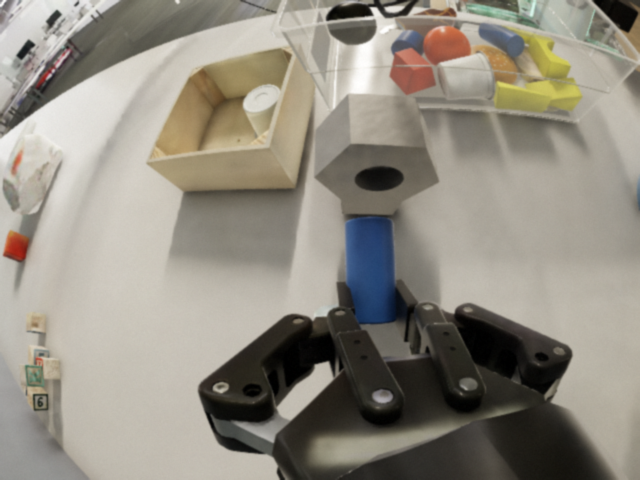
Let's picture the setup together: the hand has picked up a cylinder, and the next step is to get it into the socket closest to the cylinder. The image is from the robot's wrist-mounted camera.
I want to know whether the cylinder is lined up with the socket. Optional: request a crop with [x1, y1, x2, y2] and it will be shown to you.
[240, 50, 500, 310]
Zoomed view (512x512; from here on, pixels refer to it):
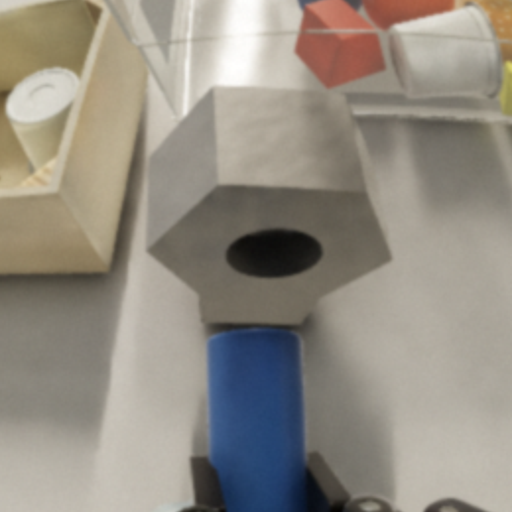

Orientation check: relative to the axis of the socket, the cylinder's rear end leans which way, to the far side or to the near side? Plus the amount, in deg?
Far side, 9°

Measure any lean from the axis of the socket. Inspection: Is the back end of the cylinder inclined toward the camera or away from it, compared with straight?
The back end is inclined 9° away from the camera.

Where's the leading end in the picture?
(253, 338)

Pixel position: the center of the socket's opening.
(274, 255)

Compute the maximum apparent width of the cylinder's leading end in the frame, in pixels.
96 px

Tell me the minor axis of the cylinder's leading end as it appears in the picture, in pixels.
21 px

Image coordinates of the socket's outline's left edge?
(225, 258)

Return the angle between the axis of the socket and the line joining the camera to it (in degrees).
60°

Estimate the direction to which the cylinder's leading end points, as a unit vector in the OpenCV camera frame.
[-0.01, -0.99, 0.16]

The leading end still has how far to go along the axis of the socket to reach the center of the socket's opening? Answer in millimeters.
27.2 mm

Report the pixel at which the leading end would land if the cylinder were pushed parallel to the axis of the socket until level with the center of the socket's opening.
(249, 259)
